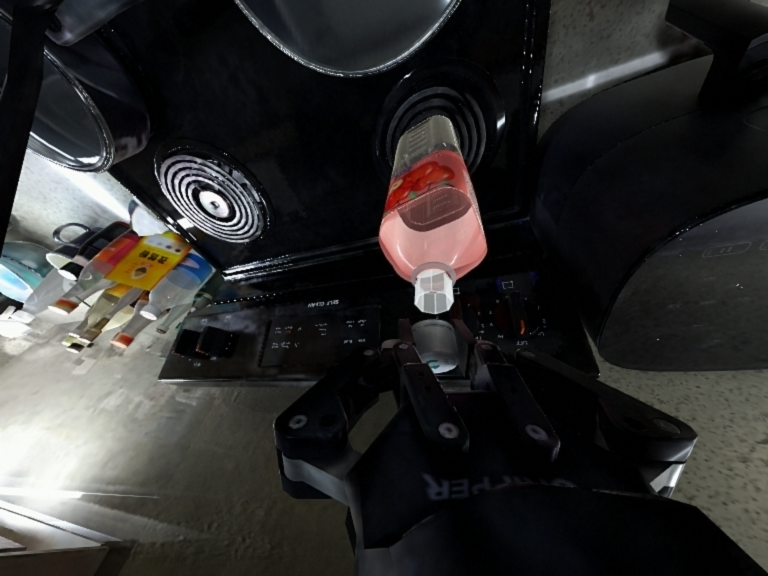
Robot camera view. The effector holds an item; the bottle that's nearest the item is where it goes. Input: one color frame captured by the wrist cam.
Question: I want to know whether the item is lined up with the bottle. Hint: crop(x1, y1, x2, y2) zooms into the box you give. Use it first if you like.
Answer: crop(370, 280, 490, 400)
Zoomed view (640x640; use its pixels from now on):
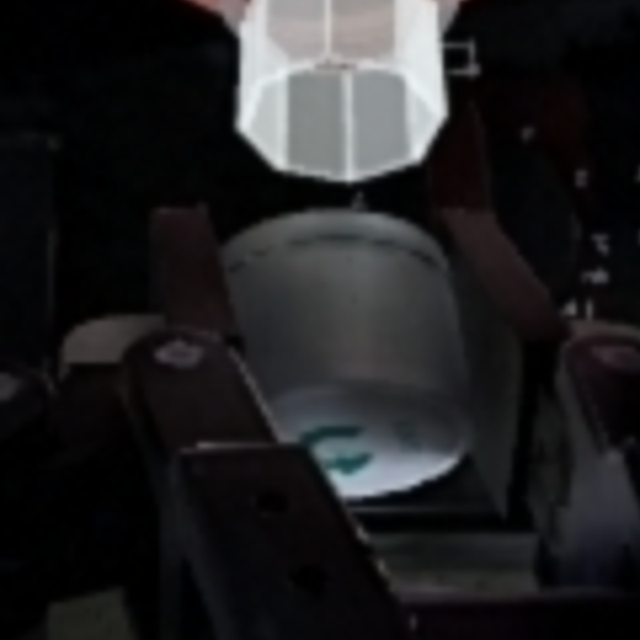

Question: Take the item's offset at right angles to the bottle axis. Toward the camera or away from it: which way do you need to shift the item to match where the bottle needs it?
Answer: Toward

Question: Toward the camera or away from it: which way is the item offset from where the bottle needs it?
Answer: Away

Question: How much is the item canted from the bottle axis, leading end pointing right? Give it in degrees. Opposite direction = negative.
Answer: -7

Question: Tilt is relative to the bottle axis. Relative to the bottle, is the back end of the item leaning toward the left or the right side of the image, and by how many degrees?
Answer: Toward the right side, 7 degrees
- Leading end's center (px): (323, 278)
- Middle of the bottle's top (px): (338, 122)
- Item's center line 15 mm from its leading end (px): (339, 383)
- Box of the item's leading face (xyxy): [202, 206, 446, 341]
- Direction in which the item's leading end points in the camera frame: [0.00, -0.73, 0.69]

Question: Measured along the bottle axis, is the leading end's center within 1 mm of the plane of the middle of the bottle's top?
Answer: No
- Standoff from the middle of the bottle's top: 14 mm
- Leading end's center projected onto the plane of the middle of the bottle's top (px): (321, 189)
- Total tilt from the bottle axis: 7°
